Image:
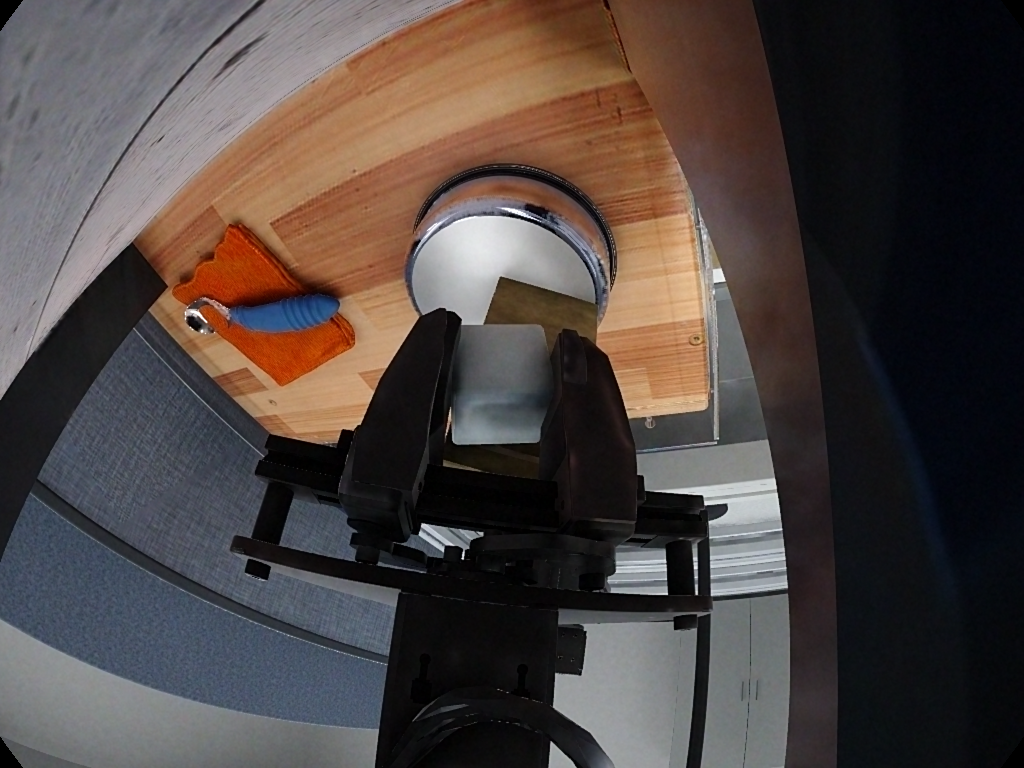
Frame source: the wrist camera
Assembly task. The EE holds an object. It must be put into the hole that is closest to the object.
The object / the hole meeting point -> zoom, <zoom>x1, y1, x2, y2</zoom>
<zoom>300, 240, 610, 550</zoom>
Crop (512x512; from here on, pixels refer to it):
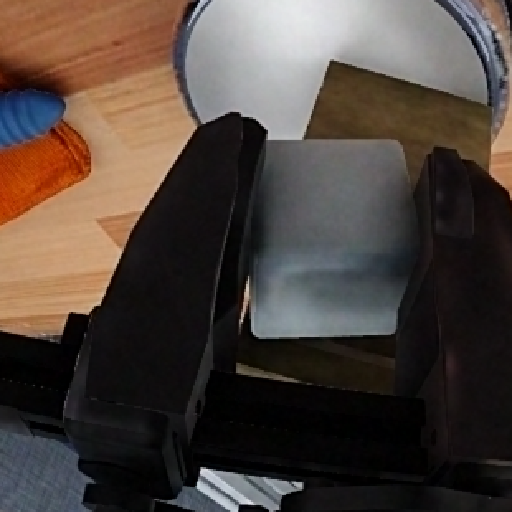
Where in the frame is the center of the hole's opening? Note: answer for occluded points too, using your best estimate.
(371, 288)
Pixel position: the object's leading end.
(318, 281)
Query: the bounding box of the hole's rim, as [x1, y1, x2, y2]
[280, 213, 449, 370]
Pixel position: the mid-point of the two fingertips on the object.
(339, 180)
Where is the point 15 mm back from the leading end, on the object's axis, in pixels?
(326, 230)
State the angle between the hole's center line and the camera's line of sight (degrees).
36
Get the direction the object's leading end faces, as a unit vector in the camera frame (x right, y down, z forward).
[-0.13, 0.60, 0.79]
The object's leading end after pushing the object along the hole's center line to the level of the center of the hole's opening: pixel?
(316, 288)
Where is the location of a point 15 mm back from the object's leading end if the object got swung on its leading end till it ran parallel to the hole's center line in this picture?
(335, 230)
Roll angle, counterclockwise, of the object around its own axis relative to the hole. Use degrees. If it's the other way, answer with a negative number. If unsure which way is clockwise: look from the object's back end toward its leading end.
17
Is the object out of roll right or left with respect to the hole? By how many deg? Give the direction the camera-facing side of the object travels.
17 deg right
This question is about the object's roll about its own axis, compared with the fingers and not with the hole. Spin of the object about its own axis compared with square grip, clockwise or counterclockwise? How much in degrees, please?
11 deg counterclockwise
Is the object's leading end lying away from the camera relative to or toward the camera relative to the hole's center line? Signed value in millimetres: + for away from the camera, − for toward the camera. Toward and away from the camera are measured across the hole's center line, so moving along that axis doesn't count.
-5
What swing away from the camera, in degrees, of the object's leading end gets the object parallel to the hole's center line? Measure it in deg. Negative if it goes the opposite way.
-2
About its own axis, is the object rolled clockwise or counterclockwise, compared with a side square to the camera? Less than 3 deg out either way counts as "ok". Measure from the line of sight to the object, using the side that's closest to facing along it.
counterclockwise
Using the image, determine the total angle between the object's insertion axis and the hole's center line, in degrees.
5
